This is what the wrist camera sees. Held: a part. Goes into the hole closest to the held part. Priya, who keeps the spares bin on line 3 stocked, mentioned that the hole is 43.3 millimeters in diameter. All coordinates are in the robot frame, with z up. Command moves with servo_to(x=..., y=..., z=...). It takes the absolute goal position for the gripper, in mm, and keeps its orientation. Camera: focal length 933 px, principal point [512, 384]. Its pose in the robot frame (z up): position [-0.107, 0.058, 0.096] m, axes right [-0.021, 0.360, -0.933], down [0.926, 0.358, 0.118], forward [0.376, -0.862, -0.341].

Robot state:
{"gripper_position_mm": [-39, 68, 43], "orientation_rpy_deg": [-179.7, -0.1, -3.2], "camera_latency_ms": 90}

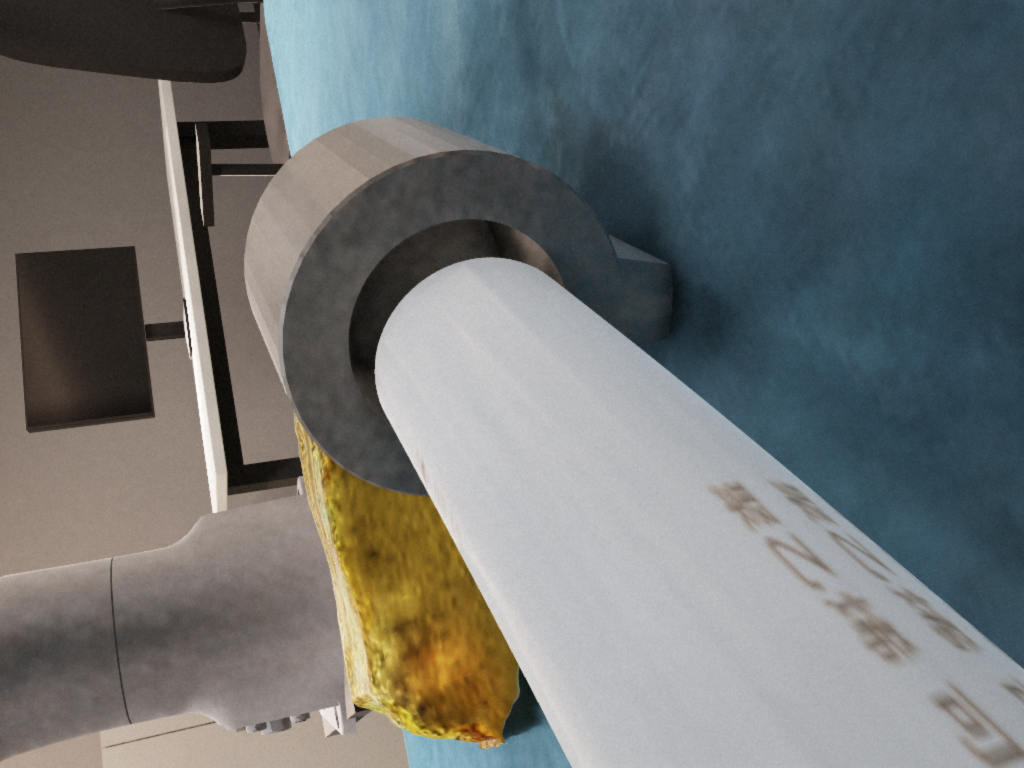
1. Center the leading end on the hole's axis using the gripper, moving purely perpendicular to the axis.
servo_to(x=-41, y=68, z=43)

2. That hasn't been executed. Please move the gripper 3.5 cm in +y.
servo_to(x=-39, y=103, z=43)
